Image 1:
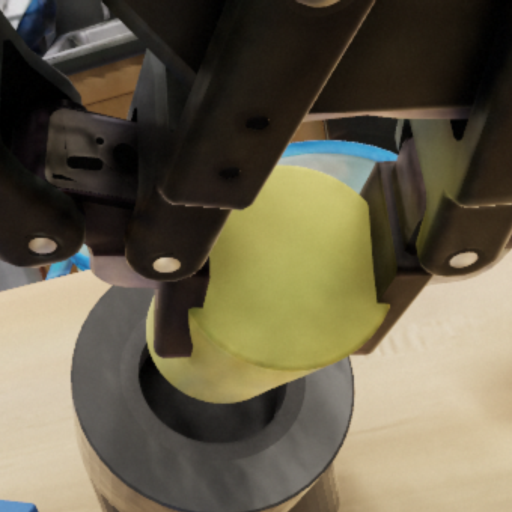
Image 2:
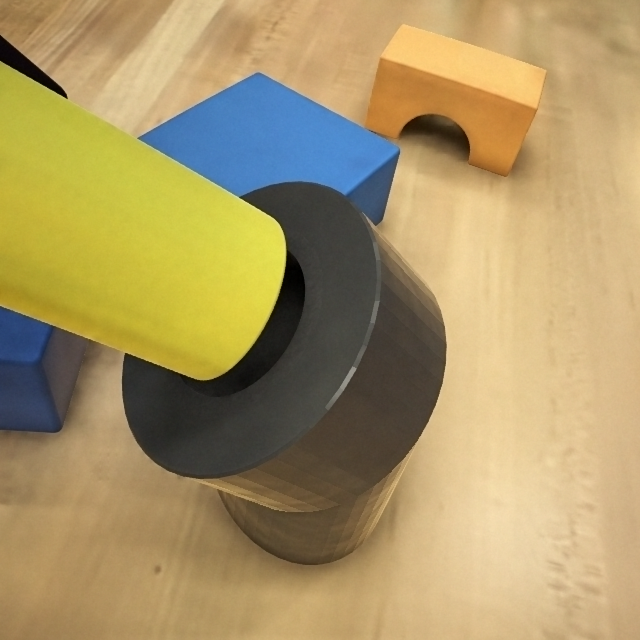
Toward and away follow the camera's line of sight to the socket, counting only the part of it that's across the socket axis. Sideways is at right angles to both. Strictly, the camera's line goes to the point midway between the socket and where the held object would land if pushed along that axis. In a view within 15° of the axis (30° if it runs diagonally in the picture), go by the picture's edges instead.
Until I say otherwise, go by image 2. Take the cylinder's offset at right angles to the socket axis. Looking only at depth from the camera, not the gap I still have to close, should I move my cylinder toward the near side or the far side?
Toward the far side.
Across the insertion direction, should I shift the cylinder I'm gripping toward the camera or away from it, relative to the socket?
I should shift it away from the camera.
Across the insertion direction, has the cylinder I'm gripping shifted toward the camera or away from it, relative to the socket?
It has shifted toward the camera.
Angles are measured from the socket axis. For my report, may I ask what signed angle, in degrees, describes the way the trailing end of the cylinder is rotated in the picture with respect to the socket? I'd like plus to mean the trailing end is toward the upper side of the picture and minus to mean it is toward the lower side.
-8°
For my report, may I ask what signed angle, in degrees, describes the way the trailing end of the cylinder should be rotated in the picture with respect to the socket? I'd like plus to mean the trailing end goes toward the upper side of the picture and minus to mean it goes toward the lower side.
+8°
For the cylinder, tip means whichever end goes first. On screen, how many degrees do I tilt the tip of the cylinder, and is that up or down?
8°, down
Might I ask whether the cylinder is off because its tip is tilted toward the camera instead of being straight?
Yes
